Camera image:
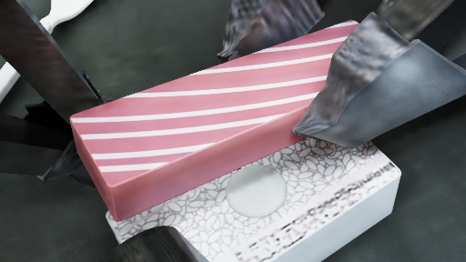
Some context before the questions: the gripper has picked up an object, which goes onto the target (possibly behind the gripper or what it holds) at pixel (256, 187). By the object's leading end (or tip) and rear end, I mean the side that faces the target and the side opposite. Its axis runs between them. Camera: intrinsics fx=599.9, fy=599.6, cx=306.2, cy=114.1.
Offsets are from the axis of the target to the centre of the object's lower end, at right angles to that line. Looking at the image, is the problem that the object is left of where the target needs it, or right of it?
It's right of it.

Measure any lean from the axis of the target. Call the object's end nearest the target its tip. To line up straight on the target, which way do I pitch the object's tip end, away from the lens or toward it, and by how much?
Away from the lens, 12°

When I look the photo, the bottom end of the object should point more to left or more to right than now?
right

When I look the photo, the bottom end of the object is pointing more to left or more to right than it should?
left

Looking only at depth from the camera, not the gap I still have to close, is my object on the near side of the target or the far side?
It's on the far side.

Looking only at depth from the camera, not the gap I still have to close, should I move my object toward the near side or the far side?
Toward the near side.

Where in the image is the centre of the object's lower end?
(253, 120)

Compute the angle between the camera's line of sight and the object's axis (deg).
51°

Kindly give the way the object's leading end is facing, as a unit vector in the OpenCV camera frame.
[-0.02, 0.78, 0.62]

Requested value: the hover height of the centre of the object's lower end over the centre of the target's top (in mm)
22 mm

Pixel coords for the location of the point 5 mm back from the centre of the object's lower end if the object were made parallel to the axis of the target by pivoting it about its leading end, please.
(251, 106)

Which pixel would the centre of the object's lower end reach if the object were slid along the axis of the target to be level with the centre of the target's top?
(258, 173)
